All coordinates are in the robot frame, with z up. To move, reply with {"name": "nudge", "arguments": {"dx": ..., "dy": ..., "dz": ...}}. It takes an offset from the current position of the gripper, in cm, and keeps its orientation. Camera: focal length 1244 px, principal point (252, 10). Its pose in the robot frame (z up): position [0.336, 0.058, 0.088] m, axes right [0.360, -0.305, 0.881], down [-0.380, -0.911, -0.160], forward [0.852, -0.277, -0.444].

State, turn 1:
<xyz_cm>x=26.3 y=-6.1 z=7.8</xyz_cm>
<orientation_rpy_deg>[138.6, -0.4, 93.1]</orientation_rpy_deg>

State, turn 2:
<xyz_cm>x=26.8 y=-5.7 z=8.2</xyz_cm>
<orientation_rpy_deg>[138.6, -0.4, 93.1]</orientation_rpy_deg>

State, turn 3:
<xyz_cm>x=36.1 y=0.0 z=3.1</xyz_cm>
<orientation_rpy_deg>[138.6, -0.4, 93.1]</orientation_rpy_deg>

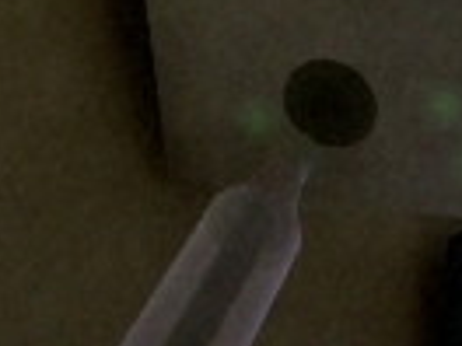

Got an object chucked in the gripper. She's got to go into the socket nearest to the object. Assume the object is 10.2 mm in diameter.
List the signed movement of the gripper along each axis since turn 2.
x=9.3 y=5.7 z=-5.1
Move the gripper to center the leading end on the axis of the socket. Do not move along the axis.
{"name": "nudge", "arguments": {"dx": 0.0, "dy": 0.0, "dz": 0.0}}
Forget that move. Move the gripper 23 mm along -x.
{"name": "nudge", "arguments": {"dx": -2.3, "dy": 0.0, "dz": 0.0}}
